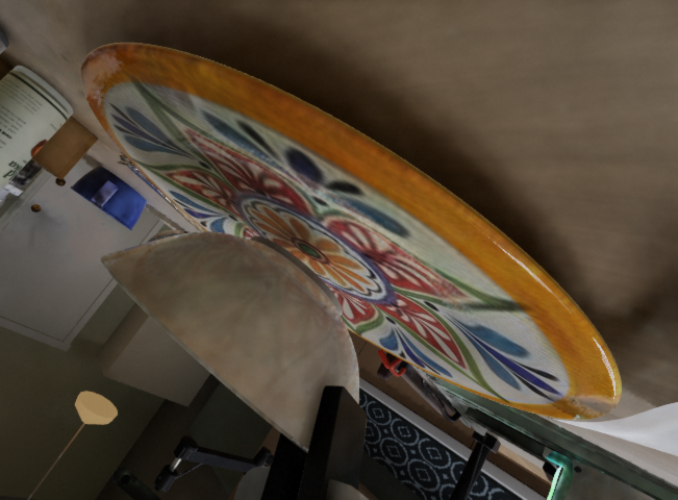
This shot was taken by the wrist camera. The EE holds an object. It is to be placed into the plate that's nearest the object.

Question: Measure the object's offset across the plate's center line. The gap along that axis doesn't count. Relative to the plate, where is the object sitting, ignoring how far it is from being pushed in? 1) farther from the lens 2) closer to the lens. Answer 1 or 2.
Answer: 2

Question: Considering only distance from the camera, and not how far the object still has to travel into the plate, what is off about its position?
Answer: It is too close to the camera

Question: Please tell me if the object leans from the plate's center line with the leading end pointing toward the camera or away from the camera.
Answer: away

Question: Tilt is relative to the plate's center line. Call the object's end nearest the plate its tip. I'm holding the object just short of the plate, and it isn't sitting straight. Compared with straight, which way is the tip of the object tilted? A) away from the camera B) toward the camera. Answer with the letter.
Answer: A

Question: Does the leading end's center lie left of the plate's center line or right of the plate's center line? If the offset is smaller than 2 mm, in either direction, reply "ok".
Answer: ok

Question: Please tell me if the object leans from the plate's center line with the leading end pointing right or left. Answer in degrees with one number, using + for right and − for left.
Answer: 6

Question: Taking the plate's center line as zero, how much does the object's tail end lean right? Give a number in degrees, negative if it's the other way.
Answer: -6
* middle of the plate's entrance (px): [300, 266]
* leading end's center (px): [294, 277]
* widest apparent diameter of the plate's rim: 482 px
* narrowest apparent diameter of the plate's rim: 112 px
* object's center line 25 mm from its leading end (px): [262, 314]
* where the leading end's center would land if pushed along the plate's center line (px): [304, 262]
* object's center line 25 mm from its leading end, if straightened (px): [266, 317]
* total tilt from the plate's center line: 8 degrees
